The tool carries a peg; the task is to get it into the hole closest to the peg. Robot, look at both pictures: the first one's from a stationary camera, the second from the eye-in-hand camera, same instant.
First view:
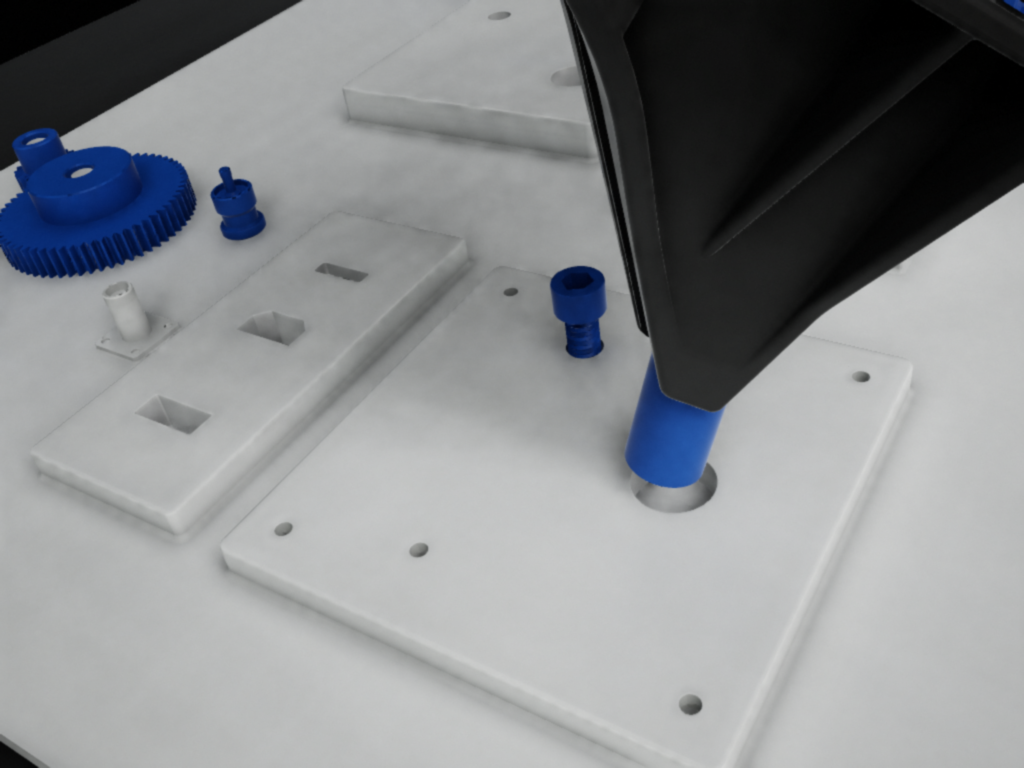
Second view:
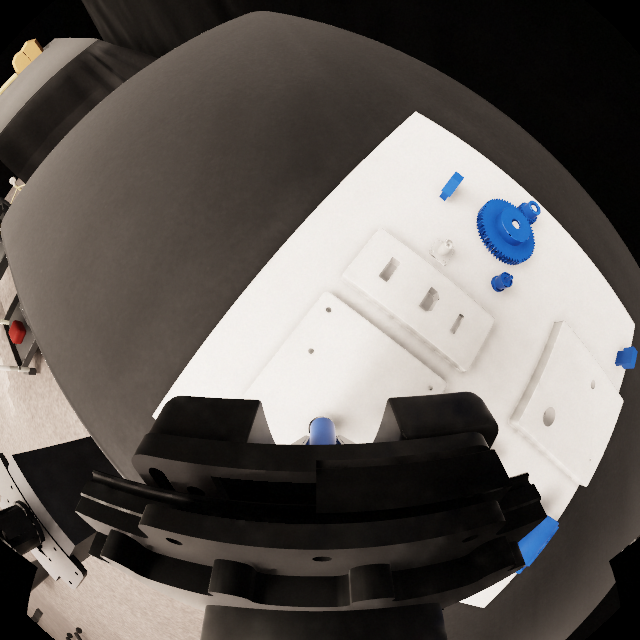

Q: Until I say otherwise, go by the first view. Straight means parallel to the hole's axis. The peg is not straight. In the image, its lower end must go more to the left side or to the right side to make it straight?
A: right
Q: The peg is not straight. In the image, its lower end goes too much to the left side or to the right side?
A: left
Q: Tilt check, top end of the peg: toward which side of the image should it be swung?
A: Left
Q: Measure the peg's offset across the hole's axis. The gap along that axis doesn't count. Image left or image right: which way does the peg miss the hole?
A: Image left
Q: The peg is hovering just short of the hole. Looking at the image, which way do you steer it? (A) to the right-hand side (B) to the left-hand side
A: A
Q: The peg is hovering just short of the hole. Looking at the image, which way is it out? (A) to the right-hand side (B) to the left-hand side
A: B
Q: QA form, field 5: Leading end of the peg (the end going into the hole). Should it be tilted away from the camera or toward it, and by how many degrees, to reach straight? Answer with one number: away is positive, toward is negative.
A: 2°
